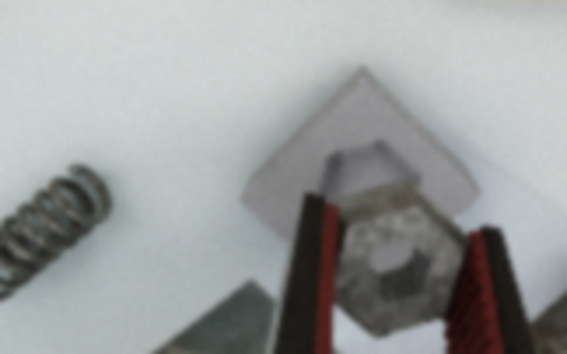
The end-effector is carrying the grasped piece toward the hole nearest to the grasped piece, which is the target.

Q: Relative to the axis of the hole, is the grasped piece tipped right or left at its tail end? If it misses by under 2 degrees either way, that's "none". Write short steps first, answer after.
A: Leading end at (387, 244)
10 mm back along its center line: (393, 261)
If it were straight, that would be at (389, 263)
The difference has a component of 4.5 px right
At about 4.5 px/mm, that's 4.5 / 4.5 = 1.0 mm
Its tail end leans asin(1.0 / 10) = 6° that way, so its leading end points left
=> right
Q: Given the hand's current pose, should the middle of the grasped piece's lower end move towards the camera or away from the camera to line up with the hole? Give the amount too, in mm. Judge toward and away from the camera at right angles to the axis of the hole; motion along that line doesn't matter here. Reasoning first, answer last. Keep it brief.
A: Leading end at (387, 244), hole at (367, 192)
Gap along the axis ≈ 77.3 mm
Pushed straight in, it lands at (375, 152)
Its miss has a component of 38.6 px towards the camera
Scale that way ≈ 2.68 px/mm
Offset = 38.6 / 2.68 = 14.4 mm
=> 14.4 mm away
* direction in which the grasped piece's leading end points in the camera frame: [-0.14, -0.20, 0.97]
